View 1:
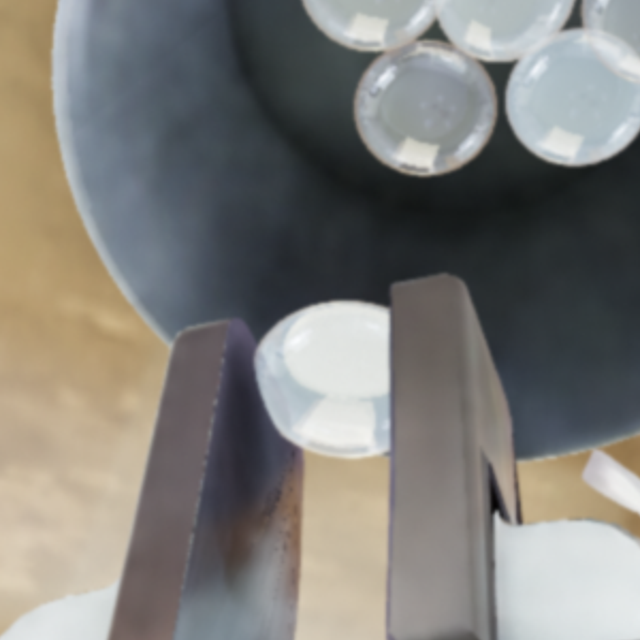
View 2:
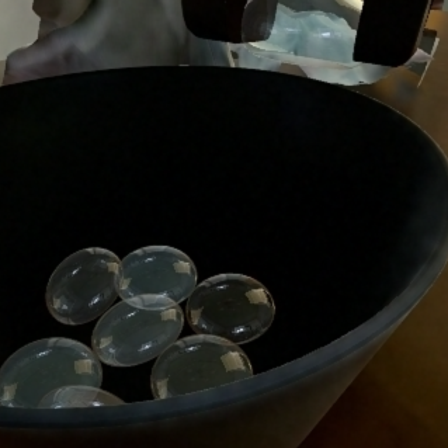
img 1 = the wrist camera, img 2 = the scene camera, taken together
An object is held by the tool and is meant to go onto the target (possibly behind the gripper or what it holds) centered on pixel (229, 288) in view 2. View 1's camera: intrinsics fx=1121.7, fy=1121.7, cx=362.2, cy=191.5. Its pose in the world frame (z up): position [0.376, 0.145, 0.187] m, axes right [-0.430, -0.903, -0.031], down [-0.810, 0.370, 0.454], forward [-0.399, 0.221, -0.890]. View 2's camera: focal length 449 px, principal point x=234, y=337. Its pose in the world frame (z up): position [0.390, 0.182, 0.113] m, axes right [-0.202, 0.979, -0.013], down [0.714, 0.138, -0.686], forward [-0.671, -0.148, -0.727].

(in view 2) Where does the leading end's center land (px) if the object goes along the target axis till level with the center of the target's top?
x=283, y=285
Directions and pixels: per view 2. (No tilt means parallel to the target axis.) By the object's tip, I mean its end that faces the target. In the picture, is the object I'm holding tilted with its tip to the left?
Yes
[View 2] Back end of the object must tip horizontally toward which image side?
Left
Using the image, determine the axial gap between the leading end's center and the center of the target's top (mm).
41
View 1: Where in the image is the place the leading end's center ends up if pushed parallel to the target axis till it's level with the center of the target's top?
x=362, y=175
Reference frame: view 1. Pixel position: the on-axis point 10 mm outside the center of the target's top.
x=427, y=158
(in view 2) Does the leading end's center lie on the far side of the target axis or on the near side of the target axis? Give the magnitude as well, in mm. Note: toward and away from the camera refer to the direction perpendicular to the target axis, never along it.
1 mm to the far side
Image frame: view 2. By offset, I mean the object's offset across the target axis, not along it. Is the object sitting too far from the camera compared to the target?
Yes
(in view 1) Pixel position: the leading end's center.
x=349, y=354
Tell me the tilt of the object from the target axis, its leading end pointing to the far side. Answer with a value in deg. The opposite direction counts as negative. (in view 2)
-10
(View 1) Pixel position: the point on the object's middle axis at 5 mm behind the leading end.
x=347, y=392
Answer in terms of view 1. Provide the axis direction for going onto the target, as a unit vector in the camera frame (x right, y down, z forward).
[0.03, -0.45, 0.89]
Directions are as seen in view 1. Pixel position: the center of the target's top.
x=426, y=126
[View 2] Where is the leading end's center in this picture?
x=302, y=60
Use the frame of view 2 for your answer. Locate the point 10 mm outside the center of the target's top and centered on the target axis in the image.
x=228, y=248
